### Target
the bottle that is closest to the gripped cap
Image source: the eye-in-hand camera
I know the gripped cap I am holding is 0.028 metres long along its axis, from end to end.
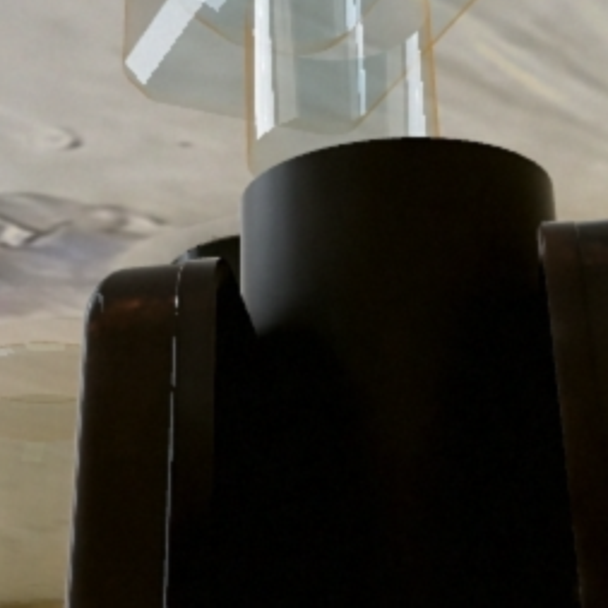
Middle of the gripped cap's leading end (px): (397, 202)
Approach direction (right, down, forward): [-0.08, -0.84, 0.54]
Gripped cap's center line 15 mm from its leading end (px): (410, 445)
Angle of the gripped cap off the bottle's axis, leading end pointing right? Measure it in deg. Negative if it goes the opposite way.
0
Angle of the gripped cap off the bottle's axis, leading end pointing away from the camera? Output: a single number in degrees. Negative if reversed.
-5
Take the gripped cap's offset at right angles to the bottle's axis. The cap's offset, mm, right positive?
3.2 mm
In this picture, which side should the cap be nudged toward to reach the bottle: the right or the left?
It should be nudged toward the left.
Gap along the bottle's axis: 5.1 mm
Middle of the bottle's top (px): (344, 159)
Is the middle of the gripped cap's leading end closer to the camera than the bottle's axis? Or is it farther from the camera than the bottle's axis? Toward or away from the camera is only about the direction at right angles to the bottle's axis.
Closer
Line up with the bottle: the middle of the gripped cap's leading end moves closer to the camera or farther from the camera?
Farther
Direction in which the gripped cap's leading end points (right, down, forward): [-0.07, -0.88, 0.46]
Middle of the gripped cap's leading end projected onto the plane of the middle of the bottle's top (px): (393, 129)
